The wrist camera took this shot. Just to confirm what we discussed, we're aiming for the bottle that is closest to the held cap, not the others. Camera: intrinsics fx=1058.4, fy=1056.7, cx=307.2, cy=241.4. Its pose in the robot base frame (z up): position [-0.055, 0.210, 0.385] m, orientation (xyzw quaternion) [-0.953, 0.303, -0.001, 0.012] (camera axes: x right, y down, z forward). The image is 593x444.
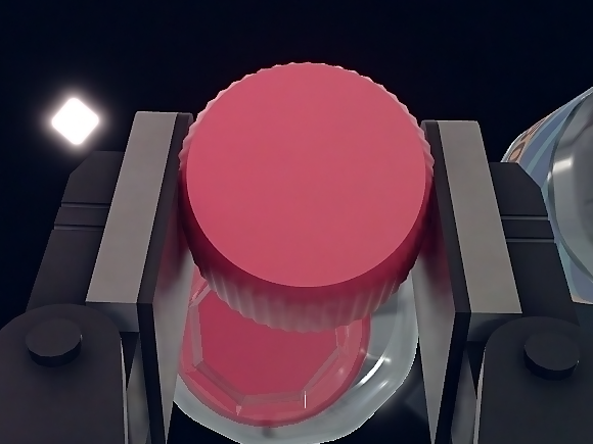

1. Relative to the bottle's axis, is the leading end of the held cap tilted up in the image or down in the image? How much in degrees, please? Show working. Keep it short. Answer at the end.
Leading end at (304, 216)
10 mm back along its center line: (305, 189)
If it were straight, that would be at (304, 212)
The difference has a component of 22.9 px up in the image
At about 8.44 px/mm, that's 22.9 / 8.44 = 2.7 mm
Its rear end leans asin(2.7 / 10) = 16° that way, so its leading end points down in the image
=> 16° down
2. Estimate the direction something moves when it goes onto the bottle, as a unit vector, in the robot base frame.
[0.00, 0.00, -1.00]
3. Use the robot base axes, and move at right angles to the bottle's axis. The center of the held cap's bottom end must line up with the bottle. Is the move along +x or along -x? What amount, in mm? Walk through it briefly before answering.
Move right ≈ -5.9 mm, along [0.82, -0.58, 0.00]
Move down in the image ≈ 15.5 mm, along [-0.58, -0.82, 0.00]
x: -5.9 × 0.82 + 15.5 × -0.58 = -13.8 mm
=> 13.8 mm -x
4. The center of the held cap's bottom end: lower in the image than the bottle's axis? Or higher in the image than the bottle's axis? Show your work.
Leading end at (304, 216), bottle at (263, 330)
Gap along the axis ≈ 14.7 mm
Pushed straight on, it lands at (305, 221)
Its miss has a component of 109.5 px up in the image
Scale that way ≈ 7.08 px/mm
Offset = 109.5 / 7.08 = 15.5 mm
=> higher
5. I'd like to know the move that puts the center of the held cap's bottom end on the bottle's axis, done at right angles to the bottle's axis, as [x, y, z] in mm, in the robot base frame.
[-13.8, -9.2, 0.0]
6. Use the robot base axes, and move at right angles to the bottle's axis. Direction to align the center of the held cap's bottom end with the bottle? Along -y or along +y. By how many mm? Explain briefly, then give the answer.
Move right ≈ -5.9 mm, along [0.82, -0.58, 0.00]
Move down in the image ≈ 15.5 mm, along [-0.58, -0.82, 0.00]
y: -5.9 × -0.58 + 15.5 × -0.82 = -9.3 mm
=> 9.3 mm -y
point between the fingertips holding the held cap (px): (304, 204)
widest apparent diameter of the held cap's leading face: 238 px
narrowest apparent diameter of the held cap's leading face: 225 px
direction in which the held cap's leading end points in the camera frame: [-0.01, 0.29, 0.96]
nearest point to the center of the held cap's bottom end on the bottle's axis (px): (258, 337)
